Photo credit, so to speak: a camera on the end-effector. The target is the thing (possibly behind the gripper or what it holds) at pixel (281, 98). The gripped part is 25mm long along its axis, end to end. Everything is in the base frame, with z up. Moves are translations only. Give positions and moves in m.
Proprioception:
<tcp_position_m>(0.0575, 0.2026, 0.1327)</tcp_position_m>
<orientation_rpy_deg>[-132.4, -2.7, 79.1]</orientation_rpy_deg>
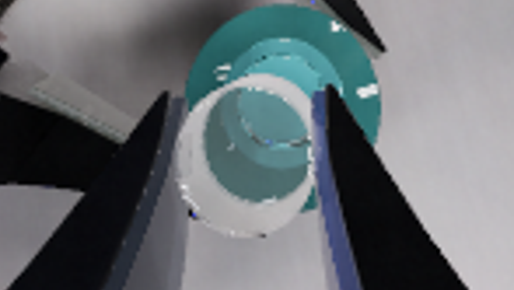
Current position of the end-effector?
(0.0575, 0.2026, 0.1327)
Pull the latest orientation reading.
[-132.4, -2.7, 79.1]
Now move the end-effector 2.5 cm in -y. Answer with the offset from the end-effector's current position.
(0.0000, -0.0250, 0.0000)
